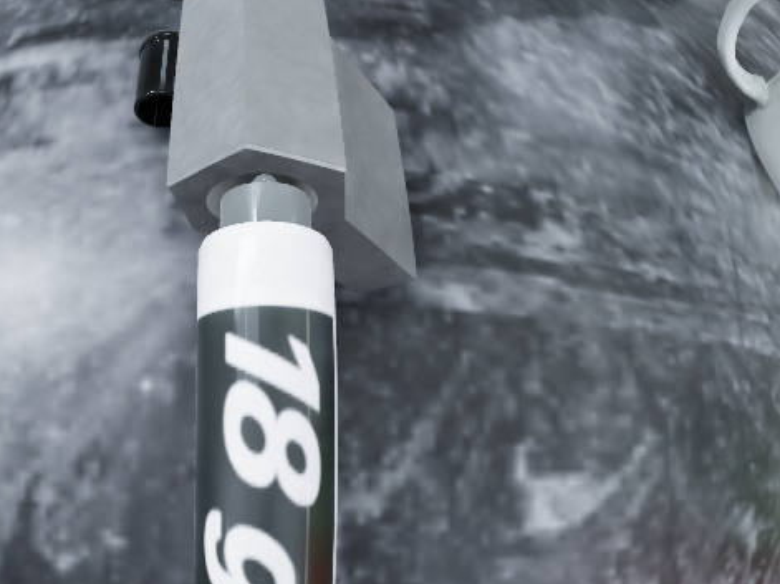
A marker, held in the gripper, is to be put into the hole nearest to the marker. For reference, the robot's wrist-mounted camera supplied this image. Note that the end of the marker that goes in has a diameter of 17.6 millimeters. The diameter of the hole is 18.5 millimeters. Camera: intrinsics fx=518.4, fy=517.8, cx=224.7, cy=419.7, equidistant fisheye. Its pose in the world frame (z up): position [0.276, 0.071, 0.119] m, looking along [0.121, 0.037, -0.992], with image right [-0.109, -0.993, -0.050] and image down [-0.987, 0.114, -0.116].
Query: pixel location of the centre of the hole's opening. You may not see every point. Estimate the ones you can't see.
(262, 203)
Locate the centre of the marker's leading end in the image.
(264, 176)
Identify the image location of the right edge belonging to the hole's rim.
(317, 203)
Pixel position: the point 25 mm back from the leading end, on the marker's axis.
(266, 349)
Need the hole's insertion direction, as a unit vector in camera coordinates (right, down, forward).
[0.01, -0.99, 0.12]
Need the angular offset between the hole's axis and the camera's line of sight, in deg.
59
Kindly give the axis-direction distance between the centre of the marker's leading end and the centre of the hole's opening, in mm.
4
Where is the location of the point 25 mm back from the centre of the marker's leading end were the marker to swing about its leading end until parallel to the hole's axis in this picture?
(266, 346)
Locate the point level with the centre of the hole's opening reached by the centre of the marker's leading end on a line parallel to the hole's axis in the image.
(264, 154)
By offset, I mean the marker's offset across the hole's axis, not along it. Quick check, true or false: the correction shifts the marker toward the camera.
False
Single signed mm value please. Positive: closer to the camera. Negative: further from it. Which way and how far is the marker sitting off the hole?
14
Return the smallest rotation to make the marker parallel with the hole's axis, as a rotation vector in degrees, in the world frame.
[0, 3, 0]
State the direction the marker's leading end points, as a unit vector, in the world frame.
[0.99, -0.12, 0.05]
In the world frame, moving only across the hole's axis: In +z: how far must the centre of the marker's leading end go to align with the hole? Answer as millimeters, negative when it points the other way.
-14
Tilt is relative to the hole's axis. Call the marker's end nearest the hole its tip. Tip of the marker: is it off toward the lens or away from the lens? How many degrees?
Toward the lens, 3°
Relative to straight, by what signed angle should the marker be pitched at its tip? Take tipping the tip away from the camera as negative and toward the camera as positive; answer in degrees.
-3°
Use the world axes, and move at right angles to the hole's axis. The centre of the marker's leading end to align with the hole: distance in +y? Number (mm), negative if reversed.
0
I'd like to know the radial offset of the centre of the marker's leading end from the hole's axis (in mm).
14
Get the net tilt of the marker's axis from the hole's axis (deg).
3
